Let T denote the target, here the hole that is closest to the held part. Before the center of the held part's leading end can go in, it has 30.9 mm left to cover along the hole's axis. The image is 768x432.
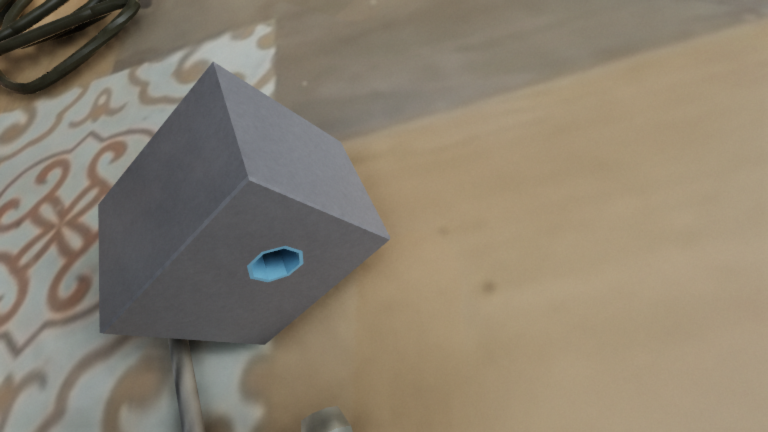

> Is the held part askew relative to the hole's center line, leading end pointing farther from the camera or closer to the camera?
closer
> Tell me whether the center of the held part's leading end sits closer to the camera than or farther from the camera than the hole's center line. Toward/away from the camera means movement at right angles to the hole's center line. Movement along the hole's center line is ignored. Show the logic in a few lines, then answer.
Leading end at (319, 414), hole at (276, 264)
Gap along the axis ≈ 30.9 mm
Pushed straight in, it lands at (281, 287)
Its miss has a component of 22.8 px farther from the camera
Scale that way ≈ 2.33 px/mm
Offset = 22.8 / 2.33 = 9.8 mm
Answer: farther
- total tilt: 3°
